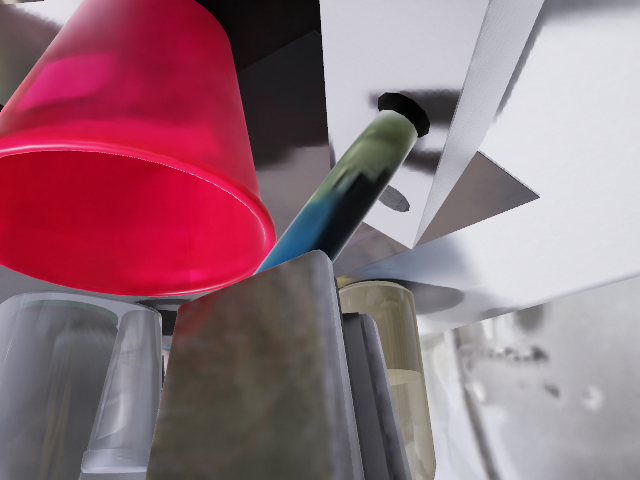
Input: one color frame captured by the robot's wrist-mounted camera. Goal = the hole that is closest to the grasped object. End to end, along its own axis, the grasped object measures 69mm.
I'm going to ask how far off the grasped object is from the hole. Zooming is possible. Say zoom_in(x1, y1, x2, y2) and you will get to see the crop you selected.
zoom_in(280, 0, 560, 280)
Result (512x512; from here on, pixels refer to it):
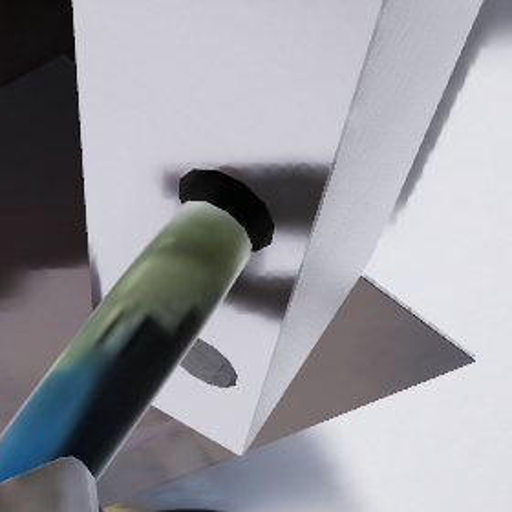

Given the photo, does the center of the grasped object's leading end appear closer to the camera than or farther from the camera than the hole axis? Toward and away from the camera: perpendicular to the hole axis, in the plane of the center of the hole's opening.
closer

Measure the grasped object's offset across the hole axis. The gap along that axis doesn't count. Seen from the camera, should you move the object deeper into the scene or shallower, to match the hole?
Deeper

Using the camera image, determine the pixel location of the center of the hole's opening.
(225, 211)

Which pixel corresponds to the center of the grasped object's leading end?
(213, 232)

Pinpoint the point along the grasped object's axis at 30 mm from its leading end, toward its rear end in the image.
(60, 441)

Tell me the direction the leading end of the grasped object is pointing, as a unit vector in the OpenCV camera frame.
[0.56, -0.77, 0.31]

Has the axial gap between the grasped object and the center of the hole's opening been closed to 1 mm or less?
no

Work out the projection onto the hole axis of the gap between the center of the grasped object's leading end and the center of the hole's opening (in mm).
6.7 mm

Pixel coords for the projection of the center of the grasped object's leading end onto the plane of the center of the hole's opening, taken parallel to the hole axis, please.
(244, 191)

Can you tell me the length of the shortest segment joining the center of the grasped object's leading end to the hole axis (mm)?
5.2 mm
